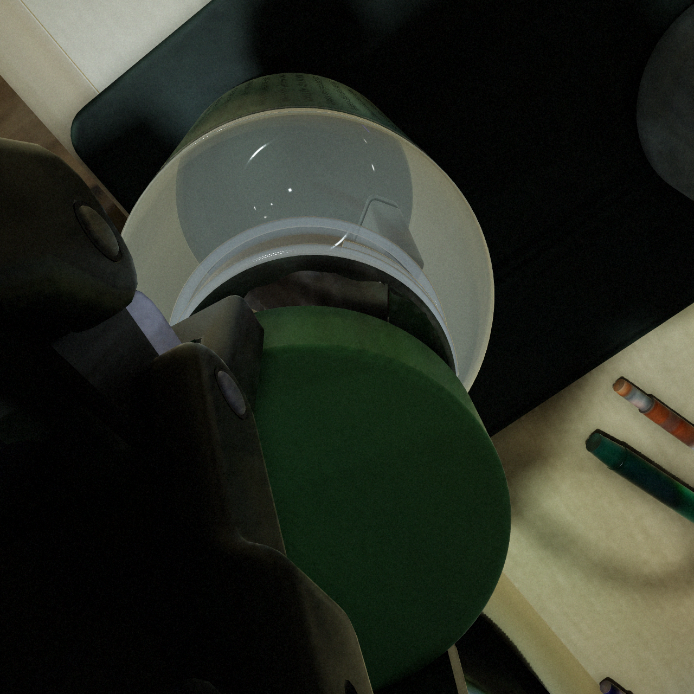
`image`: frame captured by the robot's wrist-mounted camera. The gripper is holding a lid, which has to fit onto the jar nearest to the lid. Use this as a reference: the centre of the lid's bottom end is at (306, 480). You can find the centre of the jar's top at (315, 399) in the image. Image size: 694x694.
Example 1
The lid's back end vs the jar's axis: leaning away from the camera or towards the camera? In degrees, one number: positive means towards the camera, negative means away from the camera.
4
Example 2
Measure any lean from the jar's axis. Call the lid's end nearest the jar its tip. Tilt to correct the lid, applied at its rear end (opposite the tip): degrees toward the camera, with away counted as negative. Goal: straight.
-4°
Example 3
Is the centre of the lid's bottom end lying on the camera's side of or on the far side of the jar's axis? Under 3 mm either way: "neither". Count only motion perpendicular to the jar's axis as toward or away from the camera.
far side
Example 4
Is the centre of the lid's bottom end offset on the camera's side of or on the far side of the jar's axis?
far side
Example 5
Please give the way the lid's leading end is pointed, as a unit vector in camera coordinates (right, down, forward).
[-0.08, -0.32, 0.94]
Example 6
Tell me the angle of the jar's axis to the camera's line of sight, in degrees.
27°
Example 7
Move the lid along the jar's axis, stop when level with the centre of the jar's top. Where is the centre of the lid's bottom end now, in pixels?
(305, 467)
